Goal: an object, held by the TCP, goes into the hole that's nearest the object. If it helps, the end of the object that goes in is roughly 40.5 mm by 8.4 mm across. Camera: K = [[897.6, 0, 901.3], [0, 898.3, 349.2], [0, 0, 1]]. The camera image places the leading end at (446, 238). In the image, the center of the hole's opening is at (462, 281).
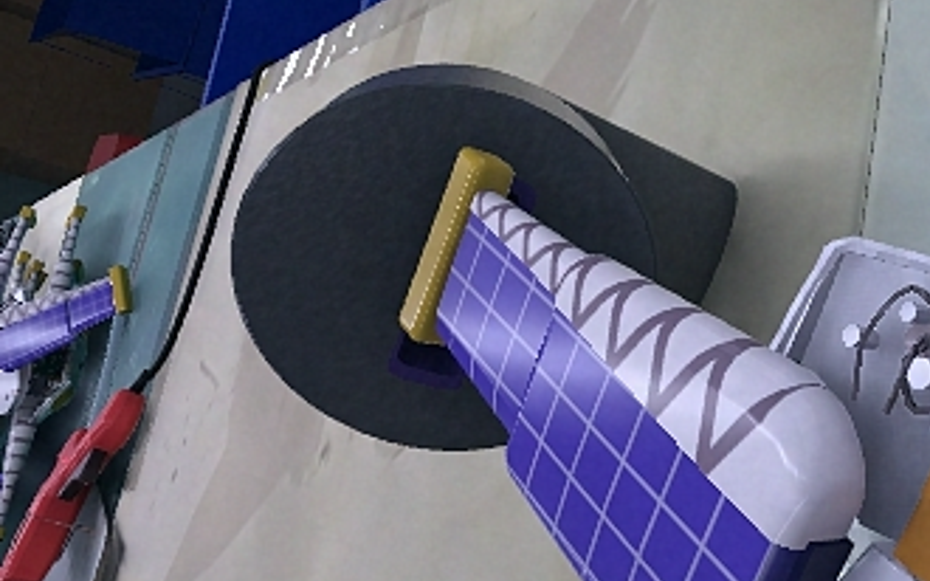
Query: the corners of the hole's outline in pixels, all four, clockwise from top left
(466, 175), (530, 200), (458, 379), (394, 362)
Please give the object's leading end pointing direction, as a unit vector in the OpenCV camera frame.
[-0.68, -0.45, 0.57]
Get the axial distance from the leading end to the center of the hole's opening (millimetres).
10 mm
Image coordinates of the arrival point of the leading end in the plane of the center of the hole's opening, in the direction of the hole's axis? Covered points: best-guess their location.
(448, 226)
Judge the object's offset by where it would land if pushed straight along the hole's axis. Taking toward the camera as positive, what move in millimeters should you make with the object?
-12 mm
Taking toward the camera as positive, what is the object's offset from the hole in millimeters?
12 mm
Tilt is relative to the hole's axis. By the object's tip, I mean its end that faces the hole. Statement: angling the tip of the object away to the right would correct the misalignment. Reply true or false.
true
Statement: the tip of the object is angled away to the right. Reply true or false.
false
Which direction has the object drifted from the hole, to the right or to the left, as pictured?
It has drifted to the left.
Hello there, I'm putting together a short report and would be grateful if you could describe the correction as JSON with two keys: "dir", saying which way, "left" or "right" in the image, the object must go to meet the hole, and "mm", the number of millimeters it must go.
{"dir": "right", "mm": 4}
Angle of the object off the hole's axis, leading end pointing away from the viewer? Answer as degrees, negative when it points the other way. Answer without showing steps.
-4
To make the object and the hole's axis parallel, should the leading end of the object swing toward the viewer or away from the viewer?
away
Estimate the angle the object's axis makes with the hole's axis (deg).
25°
